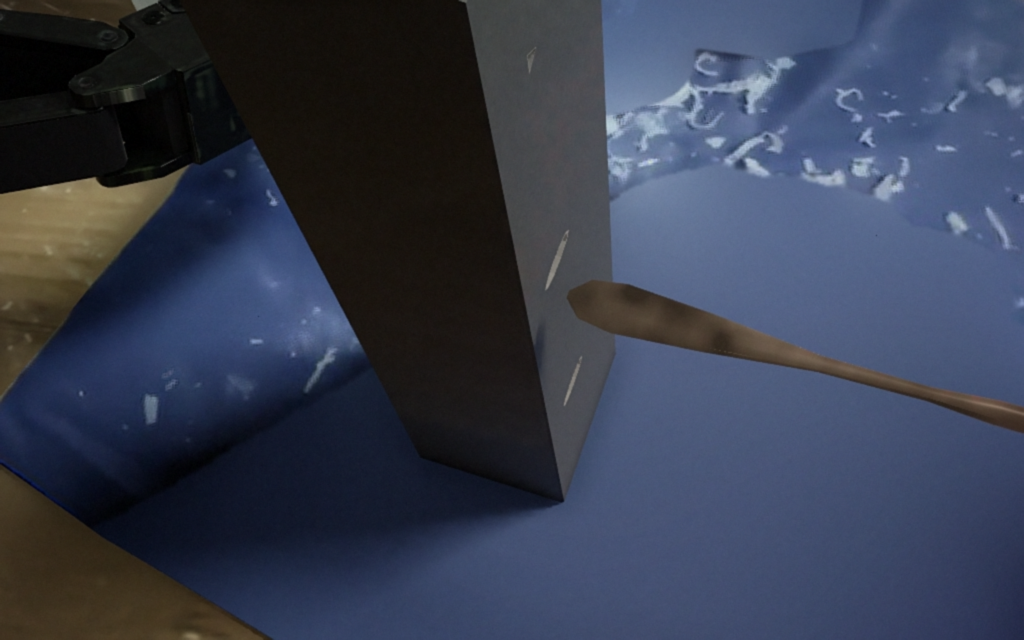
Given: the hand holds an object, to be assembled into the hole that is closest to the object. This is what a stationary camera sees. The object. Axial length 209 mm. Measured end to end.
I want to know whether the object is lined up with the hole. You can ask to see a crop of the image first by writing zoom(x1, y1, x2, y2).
zoom(480, 110, 770, 400)
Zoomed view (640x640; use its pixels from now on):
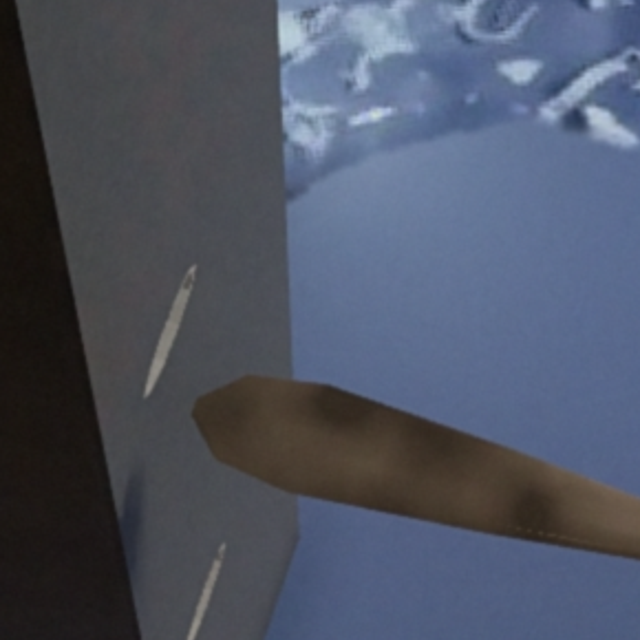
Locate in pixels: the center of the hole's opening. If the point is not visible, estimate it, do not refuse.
(170, 330)
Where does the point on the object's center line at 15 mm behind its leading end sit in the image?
(384, 458)
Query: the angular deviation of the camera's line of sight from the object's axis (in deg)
78
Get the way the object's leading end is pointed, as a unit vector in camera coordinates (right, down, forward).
[-0.93, -0.26, 0.25]
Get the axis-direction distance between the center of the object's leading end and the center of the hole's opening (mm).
4.6
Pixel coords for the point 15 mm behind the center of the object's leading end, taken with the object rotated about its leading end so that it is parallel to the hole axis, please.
(385, 458)
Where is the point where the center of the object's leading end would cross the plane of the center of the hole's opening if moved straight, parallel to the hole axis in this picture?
(136, 391)
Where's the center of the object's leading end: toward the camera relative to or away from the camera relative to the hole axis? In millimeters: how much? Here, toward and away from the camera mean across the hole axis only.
5.9 mm toward
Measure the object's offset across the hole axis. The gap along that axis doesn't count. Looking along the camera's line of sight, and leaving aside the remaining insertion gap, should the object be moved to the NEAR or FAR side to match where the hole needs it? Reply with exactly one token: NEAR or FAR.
FAR
